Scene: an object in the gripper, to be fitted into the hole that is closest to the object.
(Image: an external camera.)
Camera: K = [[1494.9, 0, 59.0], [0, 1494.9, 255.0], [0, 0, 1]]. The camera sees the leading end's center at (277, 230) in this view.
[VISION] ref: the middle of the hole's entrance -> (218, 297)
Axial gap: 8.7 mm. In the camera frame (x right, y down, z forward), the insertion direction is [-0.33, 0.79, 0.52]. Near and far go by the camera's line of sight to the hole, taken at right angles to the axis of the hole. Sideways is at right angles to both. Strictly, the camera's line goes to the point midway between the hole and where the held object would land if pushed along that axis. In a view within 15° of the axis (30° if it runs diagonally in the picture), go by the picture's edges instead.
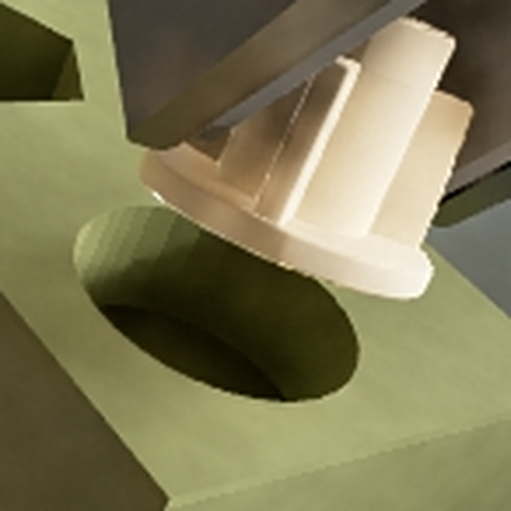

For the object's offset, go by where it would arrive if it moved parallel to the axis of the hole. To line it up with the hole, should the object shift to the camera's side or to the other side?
the other side

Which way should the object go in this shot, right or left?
It should go left.

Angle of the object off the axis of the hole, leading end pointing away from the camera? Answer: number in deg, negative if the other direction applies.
-16.9

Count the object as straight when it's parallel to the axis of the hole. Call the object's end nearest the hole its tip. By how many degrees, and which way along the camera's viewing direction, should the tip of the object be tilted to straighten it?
16.9° away from the camera

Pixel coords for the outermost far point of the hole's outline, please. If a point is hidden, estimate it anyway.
(251, 233)

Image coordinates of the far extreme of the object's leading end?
(289, 208)

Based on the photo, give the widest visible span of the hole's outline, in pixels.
308 px

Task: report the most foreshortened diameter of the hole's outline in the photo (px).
156 px

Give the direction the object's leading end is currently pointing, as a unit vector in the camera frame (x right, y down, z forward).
[-0.37, 0.89, 0.25]

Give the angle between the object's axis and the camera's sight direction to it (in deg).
79.6°

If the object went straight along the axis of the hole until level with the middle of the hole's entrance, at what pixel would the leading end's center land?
(233, 316)

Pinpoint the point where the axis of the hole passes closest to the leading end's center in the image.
(260, 212)

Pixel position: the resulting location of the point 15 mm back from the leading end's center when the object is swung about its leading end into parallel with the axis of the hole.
(361, 65)
